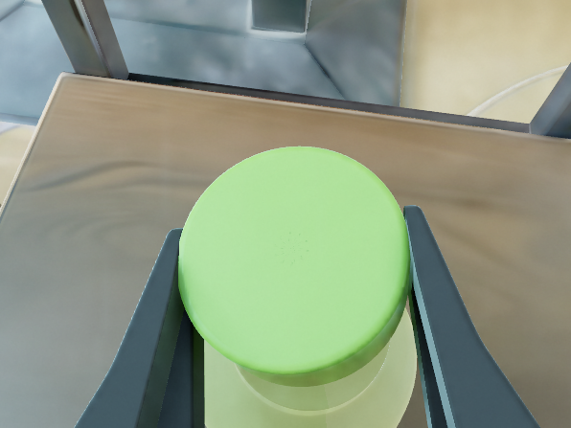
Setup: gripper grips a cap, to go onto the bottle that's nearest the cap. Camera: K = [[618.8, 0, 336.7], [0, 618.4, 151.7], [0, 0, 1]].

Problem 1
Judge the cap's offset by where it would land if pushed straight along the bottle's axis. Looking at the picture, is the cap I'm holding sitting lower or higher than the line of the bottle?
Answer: higher
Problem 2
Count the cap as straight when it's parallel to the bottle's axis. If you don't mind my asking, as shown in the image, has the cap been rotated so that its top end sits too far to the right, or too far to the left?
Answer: Its top end sits 10° too far to the left.
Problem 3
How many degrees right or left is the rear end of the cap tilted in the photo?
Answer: 10° left.
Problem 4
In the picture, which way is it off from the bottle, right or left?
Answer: left
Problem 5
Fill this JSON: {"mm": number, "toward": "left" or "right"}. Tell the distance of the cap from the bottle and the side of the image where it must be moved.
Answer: {"mm": 2.1, "toward": "right"}
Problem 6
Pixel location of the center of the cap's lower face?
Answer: [305, 278]
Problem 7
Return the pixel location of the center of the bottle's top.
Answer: [310, 321]
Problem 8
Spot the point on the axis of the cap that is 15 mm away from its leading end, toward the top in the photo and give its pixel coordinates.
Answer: [296, 259]
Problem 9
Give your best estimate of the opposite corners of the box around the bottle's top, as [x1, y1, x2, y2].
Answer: [226, 243, 392, 411]
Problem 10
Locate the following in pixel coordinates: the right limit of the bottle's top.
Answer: [392, 323]
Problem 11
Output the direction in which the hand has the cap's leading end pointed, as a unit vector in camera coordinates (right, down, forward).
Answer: [0.08, 0.45, 0.89]
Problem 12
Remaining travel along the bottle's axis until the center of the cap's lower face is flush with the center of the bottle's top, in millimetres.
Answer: Unclear from nearly end-on: about 4 to 21 mm. A side view would help.
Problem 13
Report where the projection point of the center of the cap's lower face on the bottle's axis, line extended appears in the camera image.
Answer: [313, 306]
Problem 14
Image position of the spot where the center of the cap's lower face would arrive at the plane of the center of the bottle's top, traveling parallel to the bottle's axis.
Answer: [302, 295]
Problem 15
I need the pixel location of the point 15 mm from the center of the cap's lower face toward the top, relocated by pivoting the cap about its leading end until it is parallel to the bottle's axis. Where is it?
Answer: [308, 257]
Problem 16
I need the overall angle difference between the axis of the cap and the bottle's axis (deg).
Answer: 10
